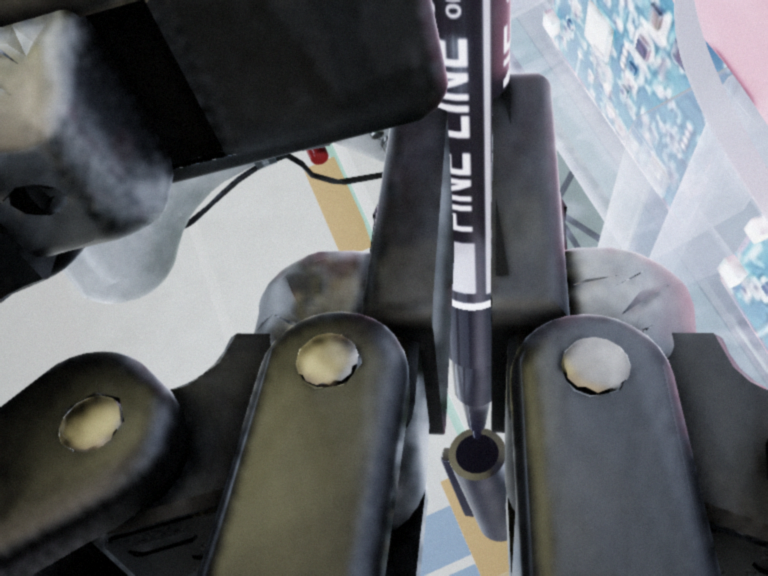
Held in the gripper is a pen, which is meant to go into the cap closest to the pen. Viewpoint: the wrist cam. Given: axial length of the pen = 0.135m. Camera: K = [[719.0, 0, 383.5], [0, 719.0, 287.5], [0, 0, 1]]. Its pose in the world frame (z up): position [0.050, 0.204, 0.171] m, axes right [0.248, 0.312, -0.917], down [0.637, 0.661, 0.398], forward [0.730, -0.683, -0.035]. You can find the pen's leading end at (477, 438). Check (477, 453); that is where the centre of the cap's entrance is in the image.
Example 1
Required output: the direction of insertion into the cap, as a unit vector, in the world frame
[1.00, 0.00, -0.01]
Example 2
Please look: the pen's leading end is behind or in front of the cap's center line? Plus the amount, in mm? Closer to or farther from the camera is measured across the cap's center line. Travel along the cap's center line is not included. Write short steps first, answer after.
Leading end at (477, 438), cap at (477, 453)
Gap along the axis ≈ 2.8 mm
Pushed straight in, it lands at (479, 445)
Its miss has a component of 6.9 px away from the viewer
Scale that way ≈ 4.77 px/mm
Offset = 6.9 / 4.77 = 1.4 mm
So: Behind, 1.4 mm
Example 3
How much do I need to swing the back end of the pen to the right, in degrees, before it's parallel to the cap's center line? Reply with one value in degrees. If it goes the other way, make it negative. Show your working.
Leading end at (477, 438)
50 mm back along its center line: (471, 235)
If it were straight, that would be at (418, 262)
The difference has a component of 59.2 px to the right
At about 7.28 px/mm, that's 59.2 / 7.28 = 8.1 mm
Its back end leans asin(8.1 / 50) = 9° that way, so its leading end points to the left
So: -9
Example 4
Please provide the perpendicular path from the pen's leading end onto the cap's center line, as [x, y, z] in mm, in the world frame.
[0.0, 1.3, 1.1]
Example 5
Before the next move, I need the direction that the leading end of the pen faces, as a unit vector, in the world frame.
[0.99, 0.03, 0.16]
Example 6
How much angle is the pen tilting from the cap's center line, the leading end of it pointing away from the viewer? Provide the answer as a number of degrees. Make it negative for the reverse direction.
-3
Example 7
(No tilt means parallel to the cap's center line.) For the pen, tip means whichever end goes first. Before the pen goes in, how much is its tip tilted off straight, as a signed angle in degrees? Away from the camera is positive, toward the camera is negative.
-3°
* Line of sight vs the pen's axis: 34 deg
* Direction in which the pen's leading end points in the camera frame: [0.11, 0.71, 0.70]
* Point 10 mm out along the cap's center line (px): (468, 427)
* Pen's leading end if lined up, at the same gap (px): (474, 446)
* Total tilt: 10 deg
